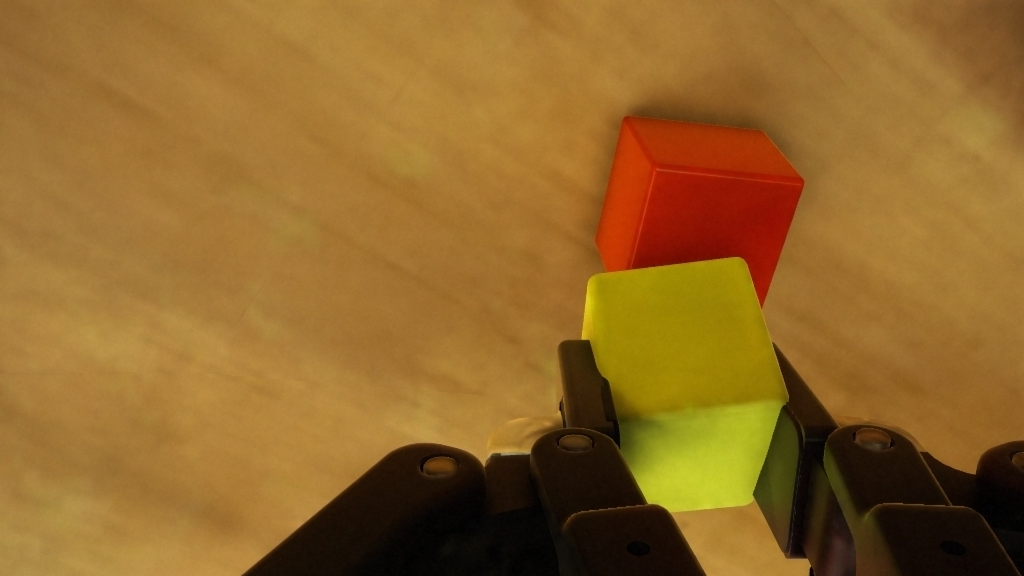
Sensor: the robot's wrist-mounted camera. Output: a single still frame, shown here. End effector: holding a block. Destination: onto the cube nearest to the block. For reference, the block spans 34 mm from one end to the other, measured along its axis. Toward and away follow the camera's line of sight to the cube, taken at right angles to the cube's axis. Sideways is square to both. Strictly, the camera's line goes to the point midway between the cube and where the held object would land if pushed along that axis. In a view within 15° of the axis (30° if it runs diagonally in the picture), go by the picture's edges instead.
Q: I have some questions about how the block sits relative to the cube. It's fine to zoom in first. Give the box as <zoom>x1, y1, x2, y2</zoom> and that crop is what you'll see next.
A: <zoom>390, 96, 870, 576</zoom>
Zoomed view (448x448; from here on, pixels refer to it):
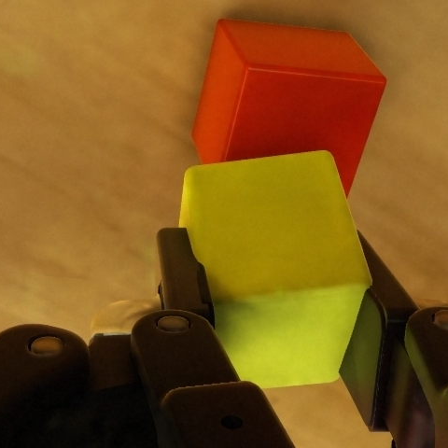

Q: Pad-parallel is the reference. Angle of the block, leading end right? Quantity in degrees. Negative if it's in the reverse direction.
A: 0

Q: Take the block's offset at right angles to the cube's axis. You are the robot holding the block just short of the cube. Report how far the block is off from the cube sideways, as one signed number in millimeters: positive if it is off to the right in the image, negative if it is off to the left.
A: -16 mm

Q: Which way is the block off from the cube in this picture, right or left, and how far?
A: Left, 16 mm

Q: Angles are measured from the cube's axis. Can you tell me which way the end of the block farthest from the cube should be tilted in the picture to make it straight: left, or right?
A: Right

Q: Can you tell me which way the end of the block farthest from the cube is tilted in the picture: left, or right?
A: Left

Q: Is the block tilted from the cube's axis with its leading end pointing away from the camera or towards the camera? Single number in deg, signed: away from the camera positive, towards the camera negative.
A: -8

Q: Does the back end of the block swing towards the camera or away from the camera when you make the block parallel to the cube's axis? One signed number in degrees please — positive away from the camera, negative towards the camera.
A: -8

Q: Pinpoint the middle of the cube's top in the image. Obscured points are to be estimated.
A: [299, 138]

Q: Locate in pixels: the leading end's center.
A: [249, 207]

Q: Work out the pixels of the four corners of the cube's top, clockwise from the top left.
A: [244, 64], [390, 78], [348, 204], [213, 195]

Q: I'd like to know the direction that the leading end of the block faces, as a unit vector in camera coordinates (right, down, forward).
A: [-0.02, -0.69, 0.73]

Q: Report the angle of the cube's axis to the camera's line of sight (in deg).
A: 34

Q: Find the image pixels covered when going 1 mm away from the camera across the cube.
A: 3.7

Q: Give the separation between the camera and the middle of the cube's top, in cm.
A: 19.5 cm

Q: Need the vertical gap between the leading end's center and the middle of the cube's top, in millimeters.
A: 19

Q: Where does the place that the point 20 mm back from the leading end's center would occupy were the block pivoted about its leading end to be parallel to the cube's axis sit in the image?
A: [275, 265]

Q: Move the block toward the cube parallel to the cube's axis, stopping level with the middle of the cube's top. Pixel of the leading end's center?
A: [228, 161]

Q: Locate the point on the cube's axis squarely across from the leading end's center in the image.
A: [326, 182]
